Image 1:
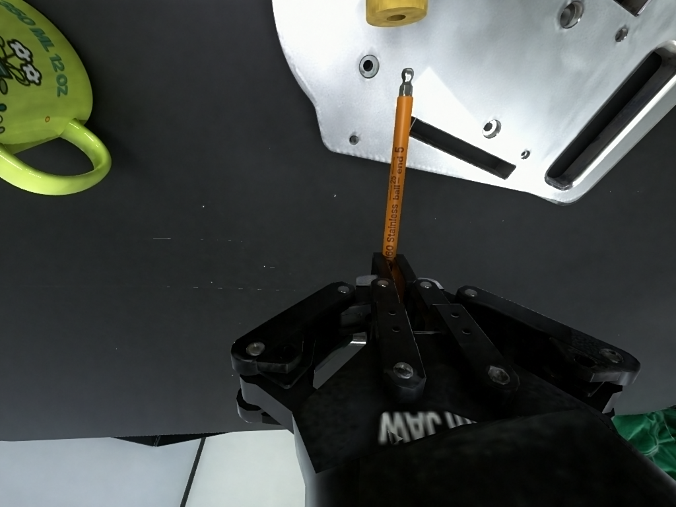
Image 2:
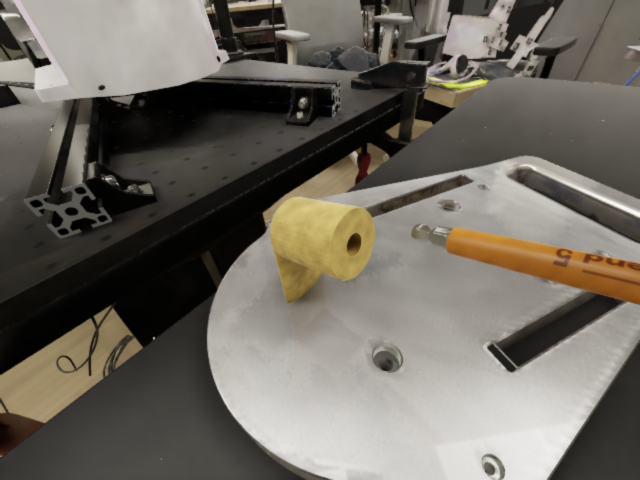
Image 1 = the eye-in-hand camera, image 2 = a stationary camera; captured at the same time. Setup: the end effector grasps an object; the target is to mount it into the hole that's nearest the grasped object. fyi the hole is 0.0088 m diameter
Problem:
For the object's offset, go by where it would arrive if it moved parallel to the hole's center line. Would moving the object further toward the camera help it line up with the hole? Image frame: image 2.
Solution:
No
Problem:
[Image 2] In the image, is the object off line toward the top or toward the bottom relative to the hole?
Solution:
Toward the top
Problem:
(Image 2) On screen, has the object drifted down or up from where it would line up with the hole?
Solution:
Up
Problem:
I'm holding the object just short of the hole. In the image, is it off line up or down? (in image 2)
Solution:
up
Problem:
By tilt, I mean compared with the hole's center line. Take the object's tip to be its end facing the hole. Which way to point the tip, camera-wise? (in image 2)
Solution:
Toward the camera.
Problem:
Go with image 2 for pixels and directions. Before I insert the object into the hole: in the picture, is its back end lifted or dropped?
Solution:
Dropped
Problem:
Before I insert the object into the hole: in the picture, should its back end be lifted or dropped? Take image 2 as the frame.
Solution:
Lifted
